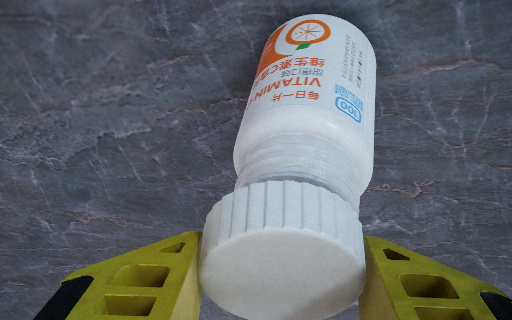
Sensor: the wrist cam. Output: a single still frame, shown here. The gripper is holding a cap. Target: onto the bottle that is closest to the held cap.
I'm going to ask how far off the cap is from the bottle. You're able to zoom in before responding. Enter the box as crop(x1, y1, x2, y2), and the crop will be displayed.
crop(150, 30, 440, 320)
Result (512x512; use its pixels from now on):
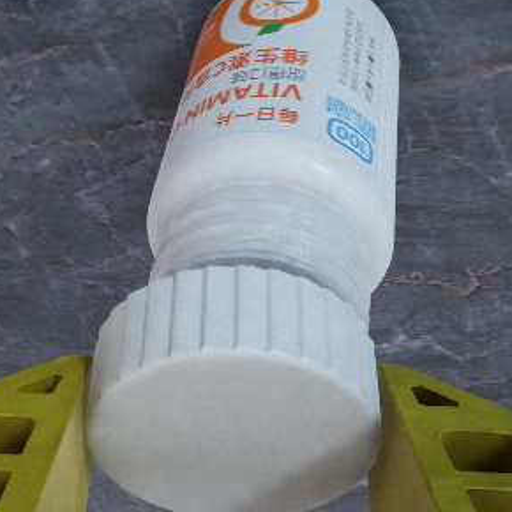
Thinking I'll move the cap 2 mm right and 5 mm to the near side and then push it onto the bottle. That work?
Not yet. That move goes the wrong way. Swing the cap's back end 7° left, pivoting on its leading end. Shift the cap 2 mm right and 5 mm to the far side. Then slide it straight on.
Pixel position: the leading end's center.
[234, 362]
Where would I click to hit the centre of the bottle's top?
[252, 332]
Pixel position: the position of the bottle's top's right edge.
[364, 352]
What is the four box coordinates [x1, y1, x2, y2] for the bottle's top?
[144, 254, 365, 400]
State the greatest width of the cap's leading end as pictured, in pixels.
278 px
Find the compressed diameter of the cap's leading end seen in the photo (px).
177 px
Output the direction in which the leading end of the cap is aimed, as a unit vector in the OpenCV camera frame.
[0.05, -0.69, 0.73]
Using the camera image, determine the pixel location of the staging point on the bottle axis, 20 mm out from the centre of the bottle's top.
[235, 436]
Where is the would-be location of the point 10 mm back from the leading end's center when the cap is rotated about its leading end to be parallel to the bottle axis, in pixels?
[224, 417]
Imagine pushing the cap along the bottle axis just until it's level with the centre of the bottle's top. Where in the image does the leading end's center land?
[243, 308]
